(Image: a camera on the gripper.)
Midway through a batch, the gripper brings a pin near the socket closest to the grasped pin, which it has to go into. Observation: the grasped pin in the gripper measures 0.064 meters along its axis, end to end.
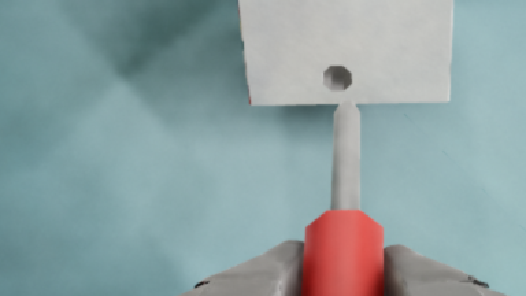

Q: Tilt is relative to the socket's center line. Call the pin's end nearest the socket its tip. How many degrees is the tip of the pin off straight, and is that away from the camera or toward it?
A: 3°, toward the camera
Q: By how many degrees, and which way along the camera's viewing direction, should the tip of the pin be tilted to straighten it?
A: 3° away from the camera
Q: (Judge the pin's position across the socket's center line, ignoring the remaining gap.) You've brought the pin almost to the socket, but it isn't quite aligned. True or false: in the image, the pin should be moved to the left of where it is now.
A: True
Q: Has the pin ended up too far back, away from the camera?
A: No
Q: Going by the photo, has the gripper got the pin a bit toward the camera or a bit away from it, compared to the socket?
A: A bit toward the camera, 8 mm.
